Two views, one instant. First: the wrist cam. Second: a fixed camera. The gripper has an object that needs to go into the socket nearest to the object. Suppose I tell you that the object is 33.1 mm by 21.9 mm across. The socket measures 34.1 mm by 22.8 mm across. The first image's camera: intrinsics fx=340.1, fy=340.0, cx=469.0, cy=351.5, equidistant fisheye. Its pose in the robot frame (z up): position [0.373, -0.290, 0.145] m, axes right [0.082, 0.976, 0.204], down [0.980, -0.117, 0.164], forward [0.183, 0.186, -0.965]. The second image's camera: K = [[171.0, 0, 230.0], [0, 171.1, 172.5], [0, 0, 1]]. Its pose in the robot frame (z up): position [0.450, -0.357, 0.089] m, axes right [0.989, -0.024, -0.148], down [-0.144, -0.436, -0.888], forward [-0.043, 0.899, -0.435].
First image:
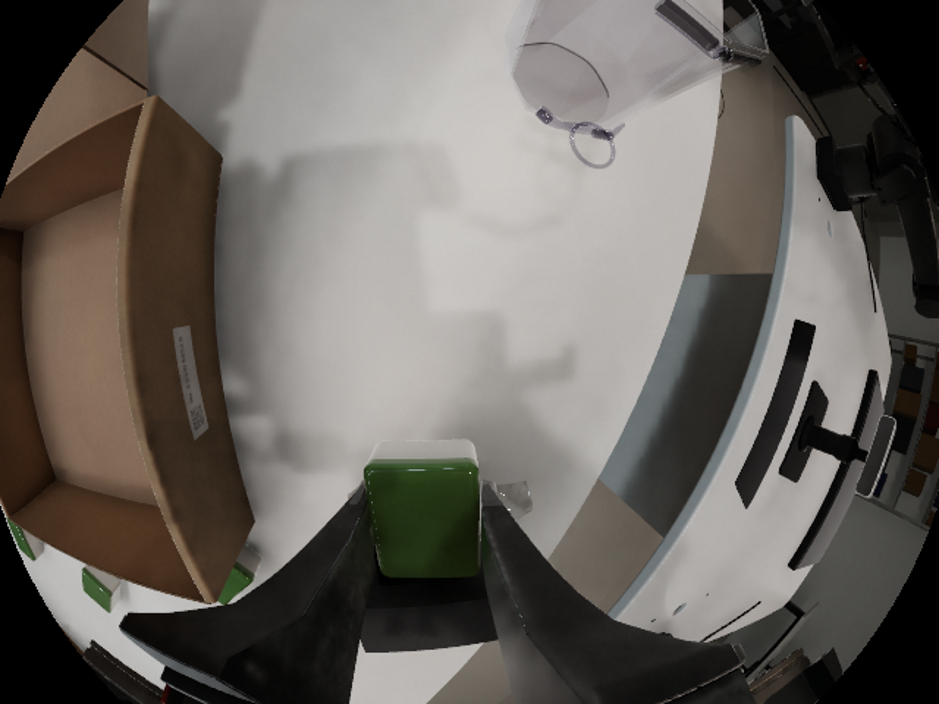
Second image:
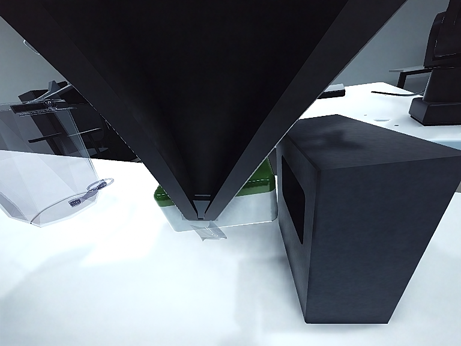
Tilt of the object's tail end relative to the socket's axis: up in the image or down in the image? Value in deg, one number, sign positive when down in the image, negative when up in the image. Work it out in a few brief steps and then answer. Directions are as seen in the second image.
Leading end at x=270, y=175
10 mm back along its center line: x=247, y=178
If it were straight, that would be at x=246, y=177
The difference has a component of 1.1 px down in the image
At about 2.3 px/mm, that's 1.1 / 2.3 = 0.5 mm
Its tail end leans asin(0.5 / 10) = 3° that way, so its leading end points up in the image
So: 3
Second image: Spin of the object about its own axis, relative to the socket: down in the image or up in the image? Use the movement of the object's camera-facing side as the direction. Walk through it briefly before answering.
Across its leading end, its midline runs from x=268, y=153 to x=272, y=193
Matched to the socket, that would run from x=267, y=152 to x=272, y=195
So it's rolled about 8° down in the image
So: Down
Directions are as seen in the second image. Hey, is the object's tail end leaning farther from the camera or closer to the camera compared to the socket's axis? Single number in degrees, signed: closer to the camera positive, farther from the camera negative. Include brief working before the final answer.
If it were straight, the object would be seen about 84° from end-on
It's seen about 85° from end-on
Its tail end leans 85 - 84 = 1° farther from the camera, so its leading end points closer to the camera
So: -1
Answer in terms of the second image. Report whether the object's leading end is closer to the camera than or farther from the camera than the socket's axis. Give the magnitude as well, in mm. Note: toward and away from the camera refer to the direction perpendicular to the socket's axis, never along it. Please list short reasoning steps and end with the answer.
The second image: leading end at x=270, y=175, socket at x=290, y=194
The first image: leading end at x=431, y=560, socket at x=416, y=562
Let g be the gap along the axis, d the offset away from the second image's camera, and s the offset downward in the second image
s ≈ -8.5 mm
In the second image it looks 7.1 mm out along the axis: 0.98 g + 0.2 d + 0.01 s = 7.1
In the first image it looks 5.4 mm across the axis (right is positive): 0.85 d - 0.52 s = 5.4
Solving: g = 7.1 mm, d = 1.2 mm
So: 1.2 mm farther
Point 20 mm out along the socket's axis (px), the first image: x=412, y=523
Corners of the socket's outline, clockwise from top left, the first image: x=372, y=545, x=455, y=540, x=466, y=578, x=371, y=585
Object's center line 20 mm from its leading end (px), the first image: x=427, y=516
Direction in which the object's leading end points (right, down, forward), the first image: [0.02, 0.99, 0.12]
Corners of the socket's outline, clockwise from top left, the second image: x=281, y=153, x=305, y=194, x=302, y=248, x=282, y=193
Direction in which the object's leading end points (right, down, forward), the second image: [0.98, -0.16, -0.13]
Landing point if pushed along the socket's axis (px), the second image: x=287, y=173
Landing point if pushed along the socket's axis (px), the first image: x=432, y=573
